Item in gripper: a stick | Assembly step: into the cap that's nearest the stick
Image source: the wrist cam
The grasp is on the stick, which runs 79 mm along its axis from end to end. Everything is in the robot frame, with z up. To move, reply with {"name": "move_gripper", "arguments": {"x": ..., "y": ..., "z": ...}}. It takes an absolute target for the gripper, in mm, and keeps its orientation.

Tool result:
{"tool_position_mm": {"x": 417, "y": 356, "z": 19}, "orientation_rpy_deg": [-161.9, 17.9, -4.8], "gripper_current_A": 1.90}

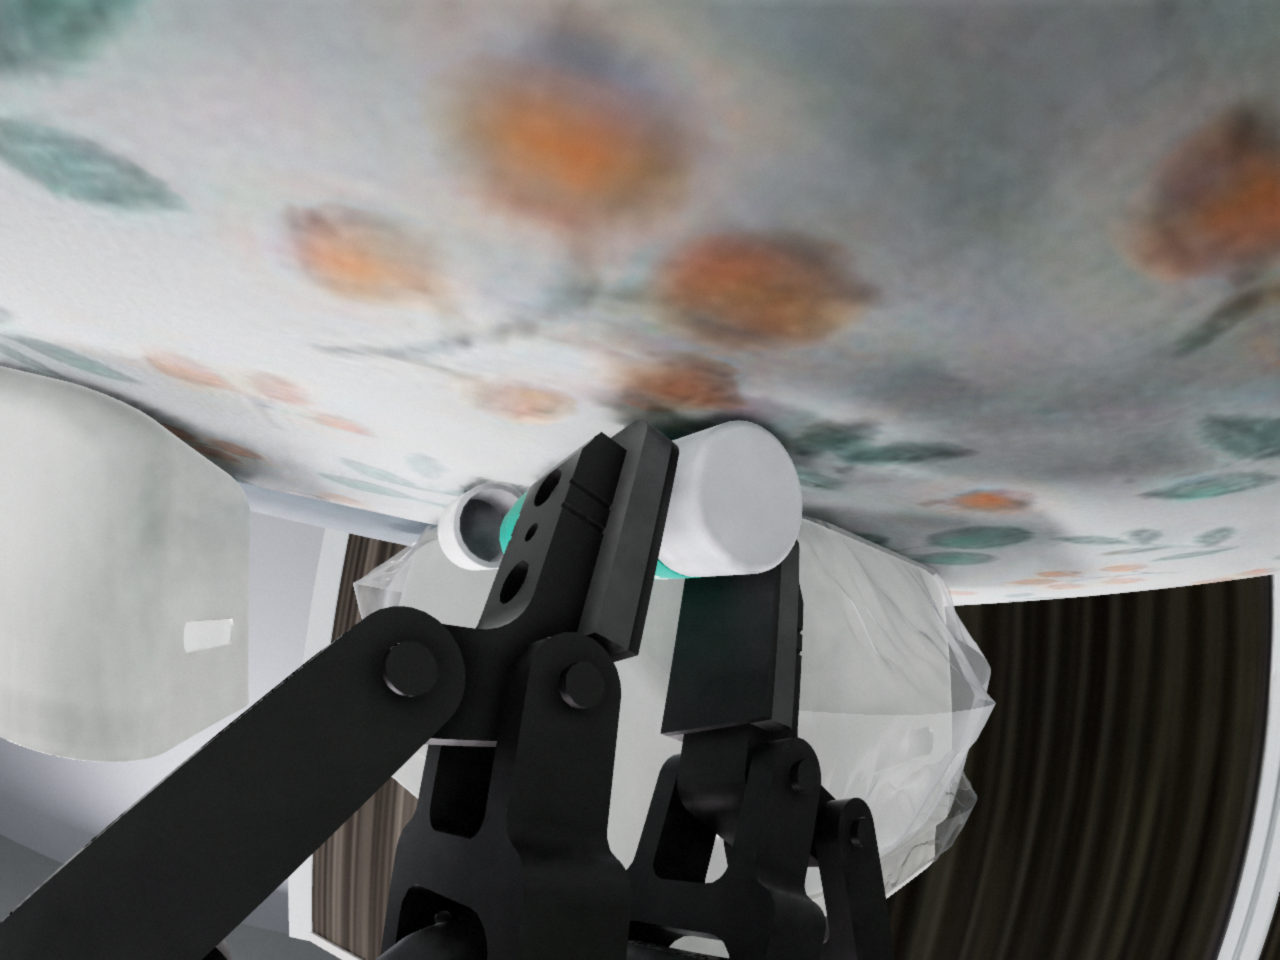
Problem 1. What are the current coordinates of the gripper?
{"x": 417, "y": 356, "z": 19}
